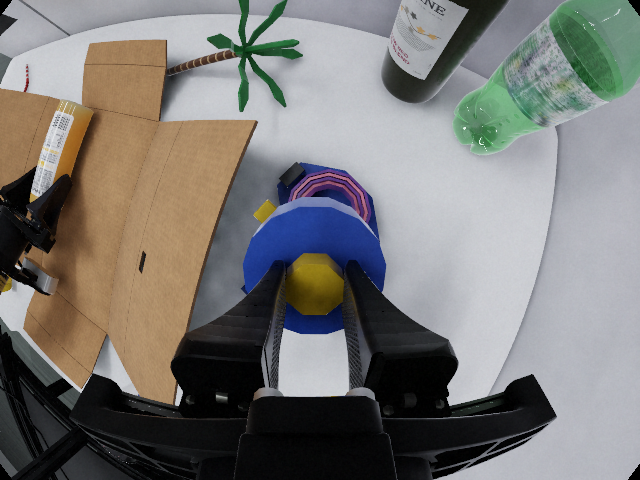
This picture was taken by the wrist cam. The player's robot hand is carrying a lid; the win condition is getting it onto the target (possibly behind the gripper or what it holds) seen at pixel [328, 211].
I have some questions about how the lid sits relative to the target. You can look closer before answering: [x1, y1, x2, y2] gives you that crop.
[210, 90, 510, 390]
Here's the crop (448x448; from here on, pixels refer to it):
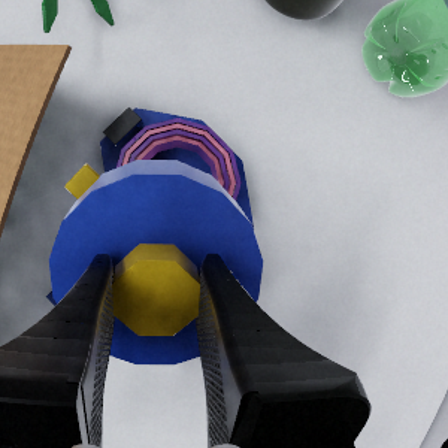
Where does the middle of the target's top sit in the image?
(176, 181)
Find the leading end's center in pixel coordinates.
(156, 250)
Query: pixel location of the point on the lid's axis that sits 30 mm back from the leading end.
(156, 286)
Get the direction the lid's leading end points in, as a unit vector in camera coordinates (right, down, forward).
[-0.02, -0.32, 0.95]
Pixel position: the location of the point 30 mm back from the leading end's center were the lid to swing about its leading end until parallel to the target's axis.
(151, 259)
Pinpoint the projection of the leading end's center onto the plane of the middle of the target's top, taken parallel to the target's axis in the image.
(160, 241)
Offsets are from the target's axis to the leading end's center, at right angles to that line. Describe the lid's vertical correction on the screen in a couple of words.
Move it up
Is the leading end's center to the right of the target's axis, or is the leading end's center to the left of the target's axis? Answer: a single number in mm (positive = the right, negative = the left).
-8.0
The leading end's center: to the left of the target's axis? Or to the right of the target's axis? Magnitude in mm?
Left, 8.0 mm
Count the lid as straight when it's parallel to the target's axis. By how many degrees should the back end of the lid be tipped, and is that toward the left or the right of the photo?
3°, toward the left.
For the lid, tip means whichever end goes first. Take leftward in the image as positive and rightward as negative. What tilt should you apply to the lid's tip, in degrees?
-3°
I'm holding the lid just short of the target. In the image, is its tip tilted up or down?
Up
